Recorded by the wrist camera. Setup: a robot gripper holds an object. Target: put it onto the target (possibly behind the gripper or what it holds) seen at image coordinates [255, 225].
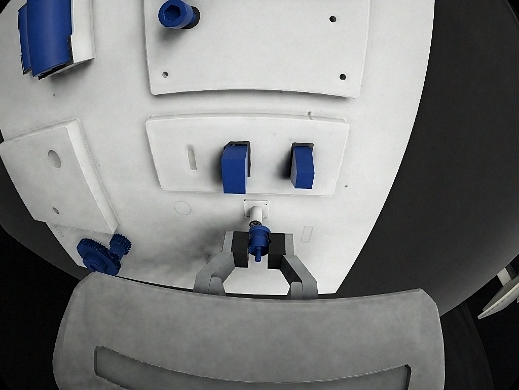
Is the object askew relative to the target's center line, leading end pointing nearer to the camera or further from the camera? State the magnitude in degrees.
nearer, 3.1°
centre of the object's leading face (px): (259, 231)
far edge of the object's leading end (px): (259, 238)
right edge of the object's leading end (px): (270, 232)
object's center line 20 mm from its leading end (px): (257, 257)
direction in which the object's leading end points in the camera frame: [0.05, -0.66, 0.75]
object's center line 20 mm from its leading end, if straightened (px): (258, 256)
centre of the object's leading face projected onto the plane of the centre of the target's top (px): (259, 225)
